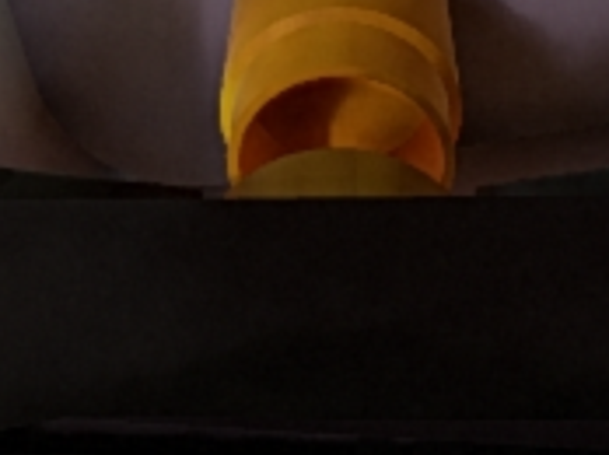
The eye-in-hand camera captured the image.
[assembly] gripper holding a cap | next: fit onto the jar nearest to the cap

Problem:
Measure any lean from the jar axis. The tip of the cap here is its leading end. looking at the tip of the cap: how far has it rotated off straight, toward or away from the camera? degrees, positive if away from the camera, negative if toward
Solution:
+9°
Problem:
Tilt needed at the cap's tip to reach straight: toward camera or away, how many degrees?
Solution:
Toward, 9°
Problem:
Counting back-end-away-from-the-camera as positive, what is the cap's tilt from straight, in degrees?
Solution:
-9 degrees
